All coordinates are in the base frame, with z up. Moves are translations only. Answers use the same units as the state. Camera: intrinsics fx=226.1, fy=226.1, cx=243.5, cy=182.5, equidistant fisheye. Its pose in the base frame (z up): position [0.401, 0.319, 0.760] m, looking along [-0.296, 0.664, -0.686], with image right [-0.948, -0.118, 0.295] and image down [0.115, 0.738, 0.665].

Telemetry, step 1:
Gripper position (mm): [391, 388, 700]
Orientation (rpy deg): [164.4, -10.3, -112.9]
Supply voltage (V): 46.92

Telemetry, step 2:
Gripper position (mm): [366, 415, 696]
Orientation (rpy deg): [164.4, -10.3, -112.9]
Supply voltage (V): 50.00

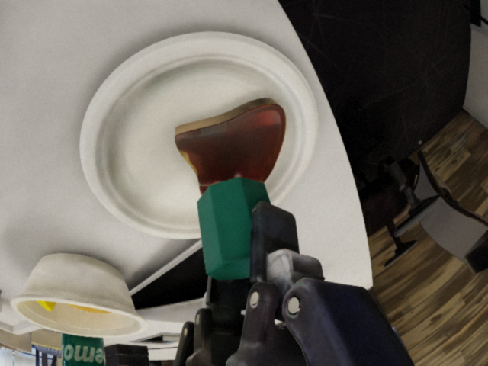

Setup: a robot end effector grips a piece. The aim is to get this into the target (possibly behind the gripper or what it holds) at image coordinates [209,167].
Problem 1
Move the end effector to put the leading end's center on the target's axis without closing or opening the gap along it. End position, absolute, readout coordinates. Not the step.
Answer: [375, 409, 696]

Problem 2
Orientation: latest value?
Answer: [164.4, -10.3, -112.9]

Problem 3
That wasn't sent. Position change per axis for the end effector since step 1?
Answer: [-25, 27, -4]
